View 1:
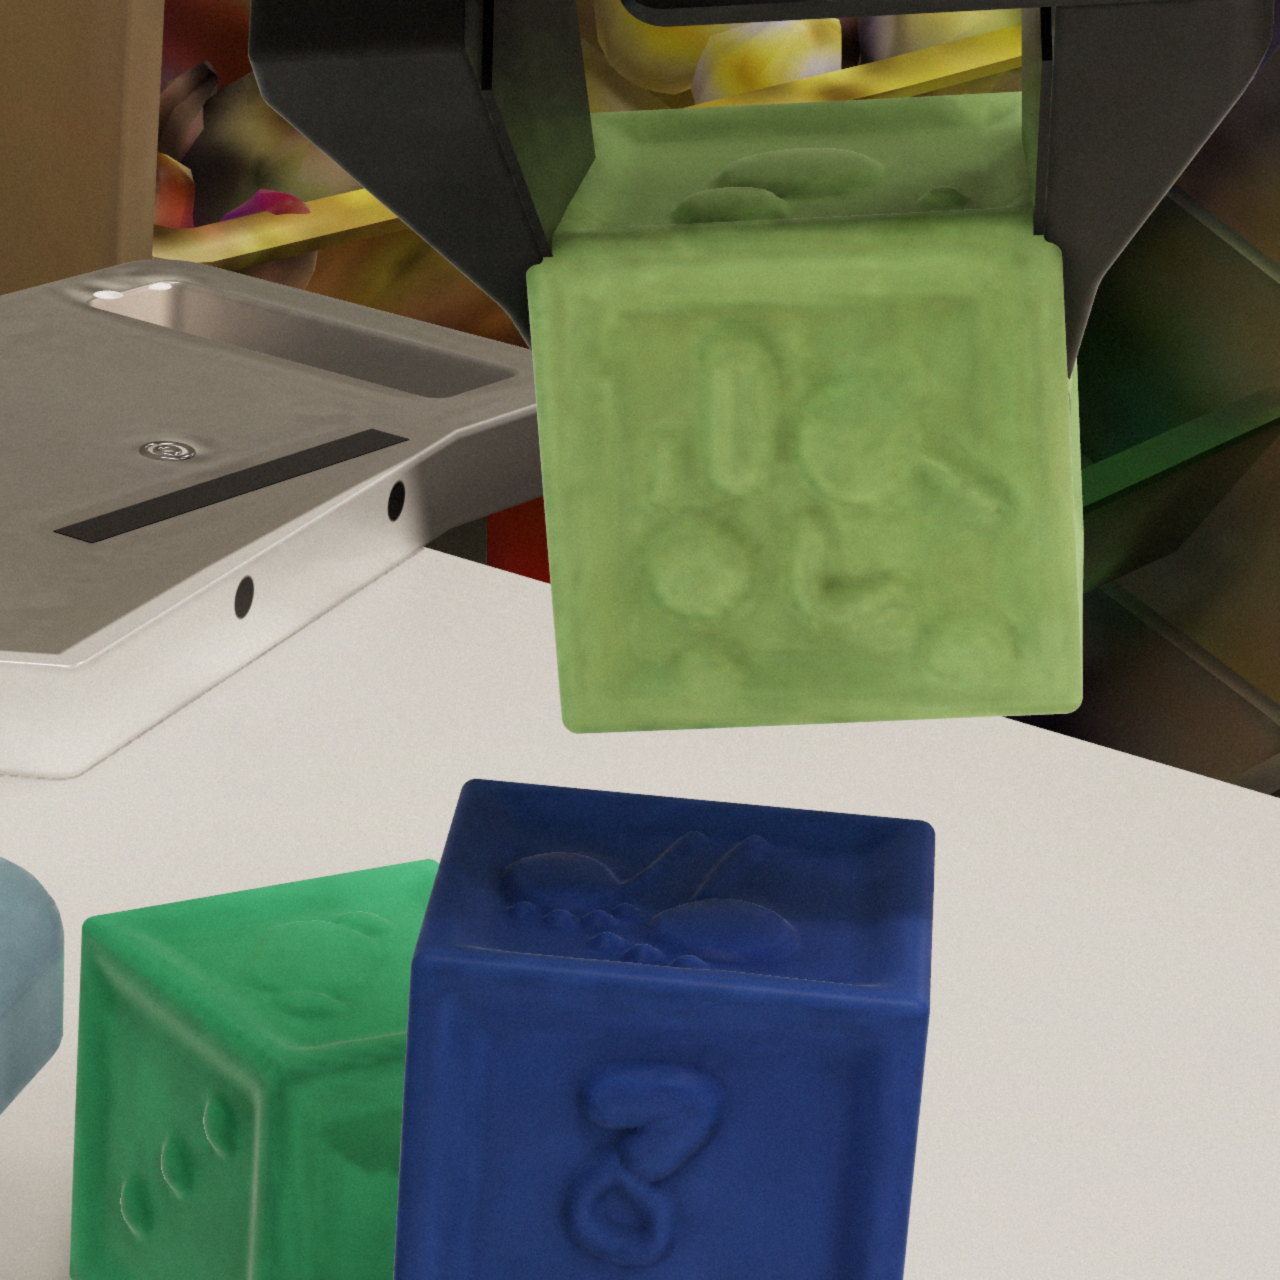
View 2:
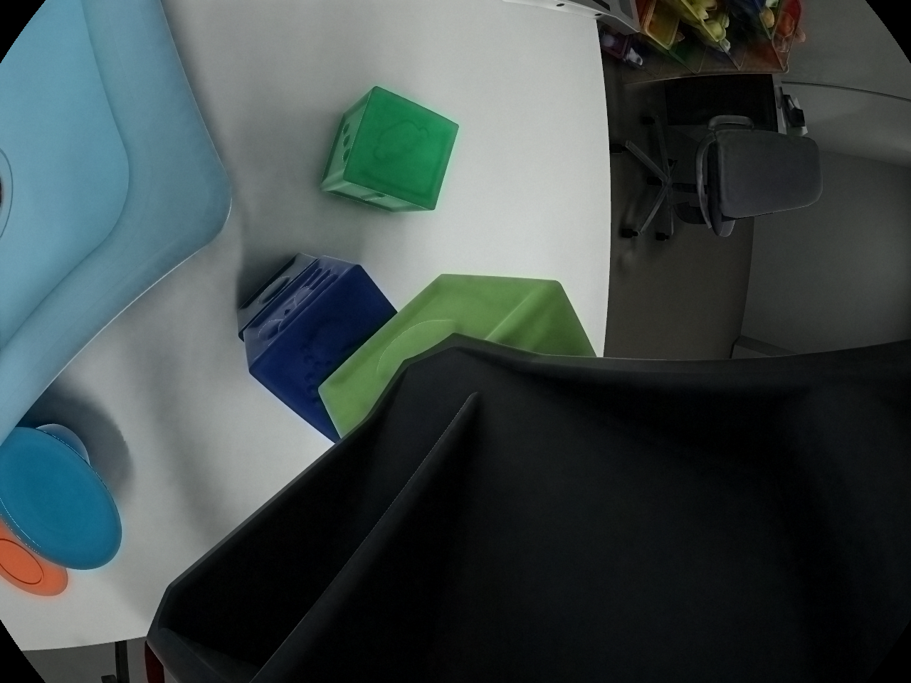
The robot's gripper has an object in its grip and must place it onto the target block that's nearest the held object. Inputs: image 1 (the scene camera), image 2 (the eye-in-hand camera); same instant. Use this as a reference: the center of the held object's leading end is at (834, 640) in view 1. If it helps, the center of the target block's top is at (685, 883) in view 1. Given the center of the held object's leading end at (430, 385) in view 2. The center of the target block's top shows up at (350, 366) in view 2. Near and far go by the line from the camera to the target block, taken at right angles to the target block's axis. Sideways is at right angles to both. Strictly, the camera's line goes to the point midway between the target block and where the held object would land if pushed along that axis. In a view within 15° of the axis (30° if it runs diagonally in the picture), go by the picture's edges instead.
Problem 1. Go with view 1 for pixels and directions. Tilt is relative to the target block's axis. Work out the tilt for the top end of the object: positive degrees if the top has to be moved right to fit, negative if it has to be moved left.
+8.1°
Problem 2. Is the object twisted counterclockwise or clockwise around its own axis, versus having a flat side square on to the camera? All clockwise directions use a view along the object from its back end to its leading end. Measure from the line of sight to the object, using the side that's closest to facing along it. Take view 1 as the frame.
Clockwise
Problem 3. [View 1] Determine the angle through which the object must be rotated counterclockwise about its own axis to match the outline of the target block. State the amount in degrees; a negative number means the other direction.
+1.4
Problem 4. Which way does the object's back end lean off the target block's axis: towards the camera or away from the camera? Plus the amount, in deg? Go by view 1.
Towards, 0.9°
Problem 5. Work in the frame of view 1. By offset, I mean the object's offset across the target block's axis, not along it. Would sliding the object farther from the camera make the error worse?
Yes
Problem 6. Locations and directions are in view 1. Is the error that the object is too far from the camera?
Yes
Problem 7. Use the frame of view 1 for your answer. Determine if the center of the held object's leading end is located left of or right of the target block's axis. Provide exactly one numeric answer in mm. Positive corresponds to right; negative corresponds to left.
+13.7
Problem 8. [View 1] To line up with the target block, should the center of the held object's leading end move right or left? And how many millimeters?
Left, 13.7 mm
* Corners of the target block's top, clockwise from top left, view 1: (461, 773), (935, 816), (932, 1004), (410, 956)
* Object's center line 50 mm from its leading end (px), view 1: (807, 192)
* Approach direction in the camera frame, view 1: [-0.07, 0.94, 0.33]
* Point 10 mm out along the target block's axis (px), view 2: (360, 376)
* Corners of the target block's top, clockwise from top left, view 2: (246, 372), (360, 261), (437, 360), (347, 454)
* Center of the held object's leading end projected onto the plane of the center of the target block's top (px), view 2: (398, 362)
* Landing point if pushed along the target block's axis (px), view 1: (815, 846)
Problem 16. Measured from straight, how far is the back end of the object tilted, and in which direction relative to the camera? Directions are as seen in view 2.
8.2°, toward the camera
